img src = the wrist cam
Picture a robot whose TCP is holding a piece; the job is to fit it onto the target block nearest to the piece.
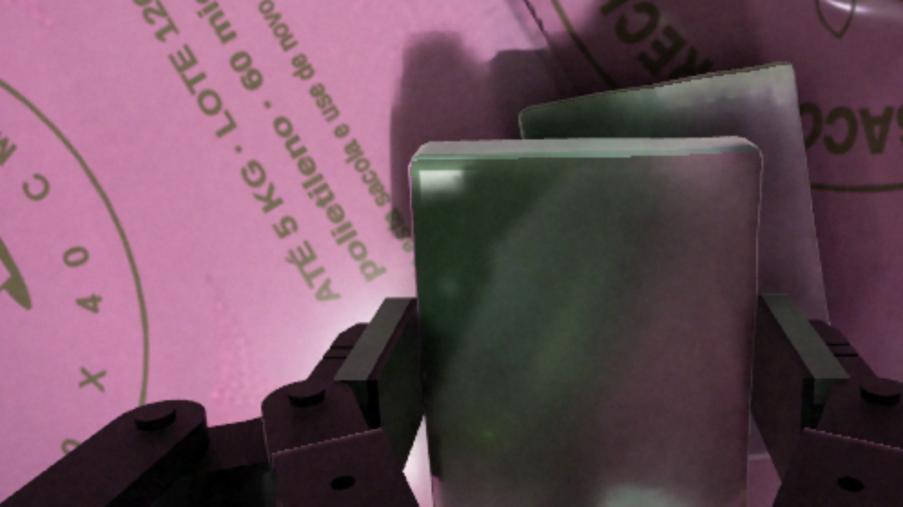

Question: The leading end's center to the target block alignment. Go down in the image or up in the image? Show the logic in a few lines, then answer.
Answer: Leading end at (584, 317), target block at (684, 280)
Gap along the axis ≈ 8.0 mm
Pushed straight on, it lands at (584, 307)
Its miss has a component of 28.0 px down in the image
Scale that way ≈ 4.82 px/mm
Offset = 28.0 / 4.82 = 5.8 mm
Answer: Up
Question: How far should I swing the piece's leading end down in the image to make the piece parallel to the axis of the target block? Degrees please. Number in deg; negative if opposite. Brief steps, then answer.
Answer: Leading end at (584, 317)
10 mm back along its center line: (585, 340)
If it were straight, that would be at (585, 332)
The difference has a component of 8.7 px down in the image
At about 5.36 px/mm, that's 8.7 / 5.36 = 1.6 mm
Its tail end leans asin(1.6 / 10) = 9° that way, so its leading end points up in the image
Answer: 9
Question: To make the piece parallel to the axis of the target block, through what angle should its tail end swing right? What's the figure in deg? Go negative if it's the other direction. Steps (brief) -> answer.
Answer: Leading end at (584, 317)
10 mm back along its center line: (585, 340)
If it were straight, that would be at (585, 332)
The difference has a component of 0.3 px right
At about 5.5 px/mm, that's 0.3 / 5.5 = 0.1 mm
Its tail end leans asin(0.1 / 10) = 1° that way, so its leading end points left
Answer: -1
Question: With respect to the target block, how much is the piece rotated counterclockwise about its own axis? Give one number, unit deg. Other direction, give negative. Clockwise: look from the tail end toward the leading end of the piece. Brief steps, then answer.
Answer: Across its leading end, its midline runs from (432, 319) to (740, 315)
Matched to the target block, that would run from (435, 338) to (739, 295)
So it's rolled about 8° clockwise
Answer: -8
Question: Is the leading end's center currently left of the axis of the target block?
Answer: Yes
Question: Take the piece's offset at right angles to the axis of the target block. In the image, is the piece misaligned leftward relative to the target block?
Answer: Yes
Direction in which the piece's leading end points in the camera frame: [0.05, -0.25, 0.97]
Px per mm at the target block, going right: 5.0
